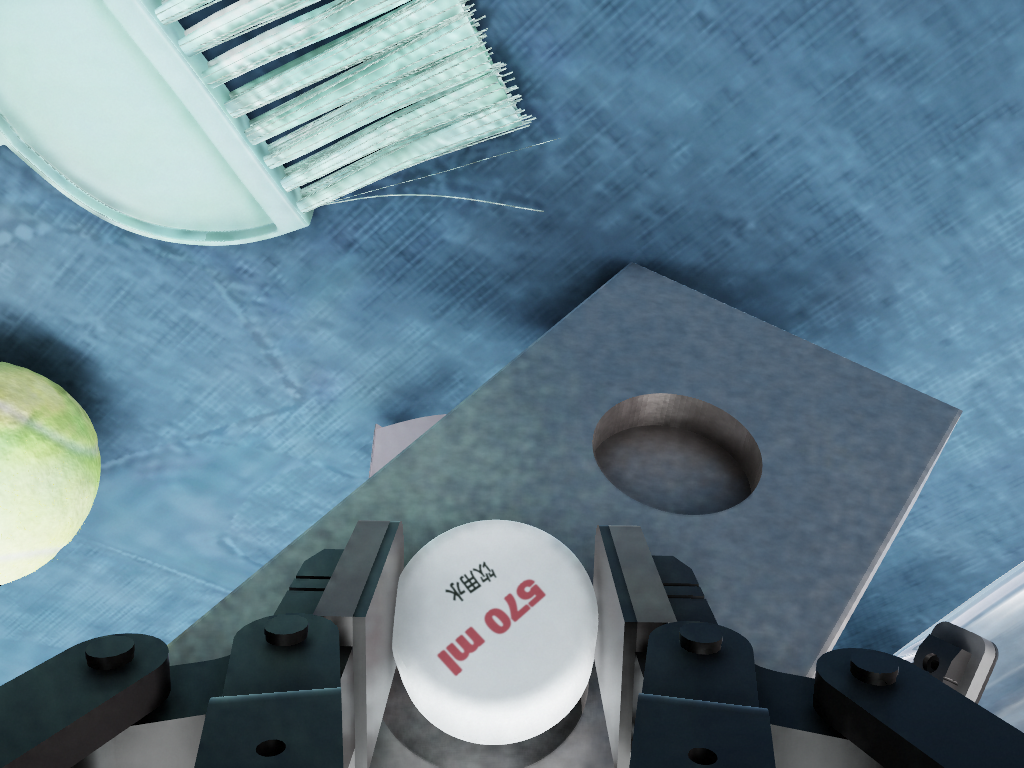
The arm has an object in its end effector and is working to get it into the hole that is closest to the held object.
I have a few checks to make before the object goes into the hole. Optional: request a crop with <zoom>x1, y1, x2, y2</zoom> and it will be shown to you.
<zoom>310, 318, 760, 768</zoom>
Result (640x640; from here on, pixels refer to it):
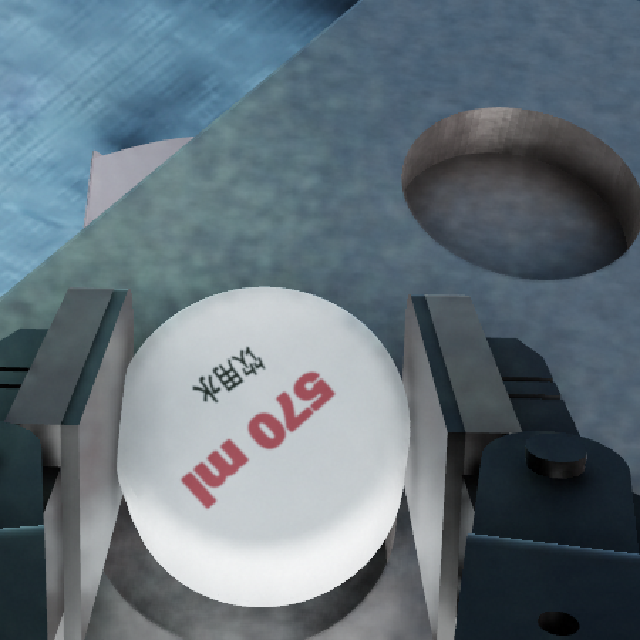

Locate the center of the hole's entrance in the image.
(243, 503)

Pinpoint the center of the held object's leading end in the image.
(265, 471)

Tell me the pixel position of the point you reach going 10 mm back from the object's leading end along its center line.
(261, 439)

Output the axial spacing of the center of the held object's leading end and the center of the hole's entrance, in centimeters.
0.57

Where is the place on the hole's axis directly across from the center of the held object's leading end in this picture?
(246, 476)

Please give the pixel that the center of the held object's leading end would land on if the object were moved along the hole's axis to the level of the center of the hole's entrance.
(262, 497)

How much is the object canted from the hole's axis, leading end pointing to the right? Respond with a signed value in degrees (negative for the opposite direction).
5

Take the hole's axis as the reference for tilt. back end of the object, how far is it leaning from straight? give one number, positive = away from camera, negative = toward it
-13°

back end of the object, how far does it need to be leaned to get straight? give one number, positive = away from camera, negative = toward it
+13°

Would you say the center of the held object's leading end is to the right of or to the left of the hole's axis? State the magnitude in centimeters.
0.22 cm right

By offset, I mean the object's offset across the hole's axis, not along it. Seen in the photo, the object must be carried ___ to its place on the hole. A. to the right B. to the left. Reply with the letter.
B

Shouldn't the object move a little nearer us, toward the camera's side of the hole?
Yes

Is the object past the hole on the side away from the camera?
Yes

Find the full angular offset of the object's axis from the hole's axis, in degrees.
14
